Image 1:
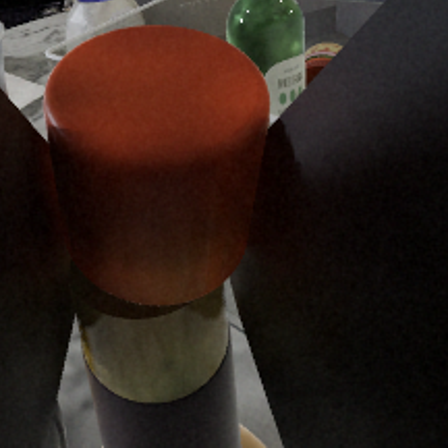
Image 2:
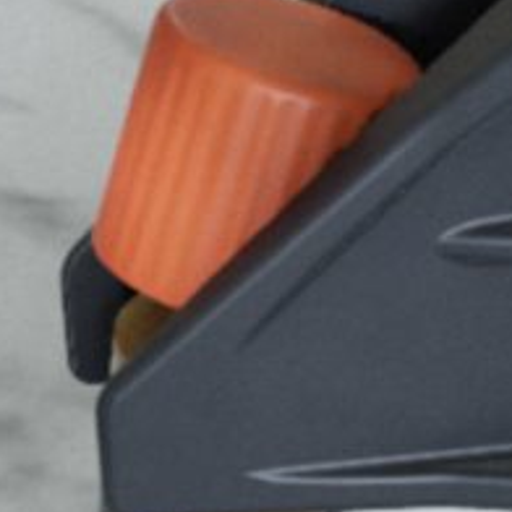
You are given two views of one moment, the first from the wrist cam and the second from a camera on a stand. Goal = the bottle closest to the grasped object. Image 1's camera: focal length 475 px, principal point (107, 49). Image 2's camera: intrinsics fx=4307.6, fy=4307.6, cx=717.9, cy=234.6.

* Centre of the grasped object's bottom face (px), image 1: (153, 214)
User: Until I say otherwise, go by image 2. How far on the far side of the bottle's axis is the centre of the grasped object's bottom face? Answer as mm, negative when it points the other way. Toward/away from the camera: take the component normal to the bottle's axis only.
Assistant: 2
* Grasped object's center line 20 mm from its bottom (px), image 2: (287, 59)
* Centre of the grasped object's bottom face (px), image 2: (227, 271)
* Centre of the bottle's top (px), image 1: (141, 249)
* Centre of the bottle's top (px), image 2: (234, 335)
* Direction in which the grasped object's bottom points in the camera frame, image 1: [0.05, 0.83, 0.56]
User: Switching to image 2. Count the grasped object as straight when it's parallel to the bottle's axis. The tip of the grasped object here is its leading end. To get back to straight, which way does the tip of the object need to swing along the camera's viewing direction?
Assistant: Away from the camera
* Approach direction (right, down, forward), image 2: [-0.12, 0.86, 0.50]
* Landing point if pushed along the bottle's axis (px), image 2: (223, 321)
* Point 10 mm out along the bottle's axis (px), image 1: (131, 187)
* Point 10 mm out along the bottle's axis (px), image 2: (241, 235)
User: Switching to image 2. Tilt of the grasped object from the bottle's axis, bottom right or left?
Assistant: Left
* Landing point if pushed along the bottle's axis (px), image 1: (158, 244)
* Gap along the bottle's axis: 5 mm
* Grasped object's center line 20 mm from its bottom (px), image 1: (155, 93)
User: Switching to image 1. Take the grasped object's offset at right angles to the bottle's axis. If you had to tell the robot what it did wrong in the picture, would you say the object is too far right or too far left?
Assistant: I'd say it's too far right.
